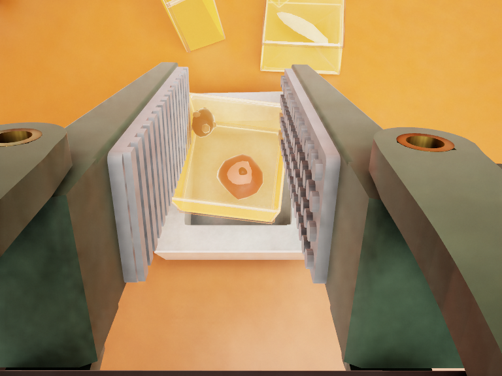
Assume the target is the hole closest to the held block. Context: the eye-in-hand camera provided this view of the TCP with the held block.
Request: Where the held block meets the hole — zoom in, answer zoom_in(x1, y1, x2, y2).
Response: zoom_in(100, 20, 320, 240)
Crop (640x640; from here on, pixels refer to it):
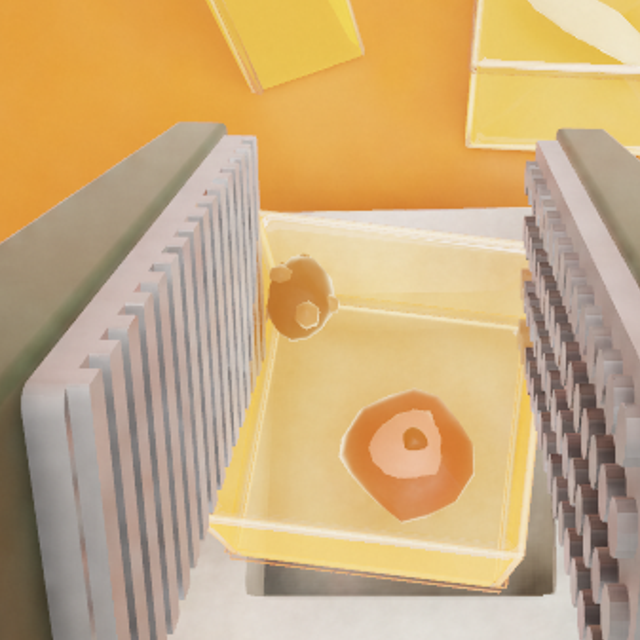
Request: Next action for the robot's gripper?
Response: Swing the held block's upper end 4° to the left, pivoting on its lower end. Turn it 7° anticlockwise, as seen from its upper end. Shift the held block 1.7 mm to the right. Then push it straight in.
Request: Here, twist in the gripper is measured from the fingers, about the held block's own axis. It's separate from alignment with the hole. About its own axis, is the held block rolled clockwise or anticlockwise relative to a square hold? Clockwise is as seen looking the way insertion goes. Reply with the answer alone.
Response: clockwise
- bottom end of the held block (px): (385, 437)
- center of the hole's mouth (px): (402, 438)
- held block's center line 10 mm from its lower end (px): (383, 399)
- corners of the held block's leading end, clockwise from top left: (275, 291), (535, 322), (505, 596), (224, 561)
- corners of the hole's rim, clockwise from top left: (261, 295), (550, 290), (557, 595), (244, 596)
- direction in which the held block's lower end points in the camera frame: [-0.02, 0.33, 0.94]
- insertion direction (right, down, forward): [0.05, 0.30, 0.95]
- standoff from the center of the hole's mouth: 2.6 mm
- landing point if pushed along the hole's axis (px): (388, 446)
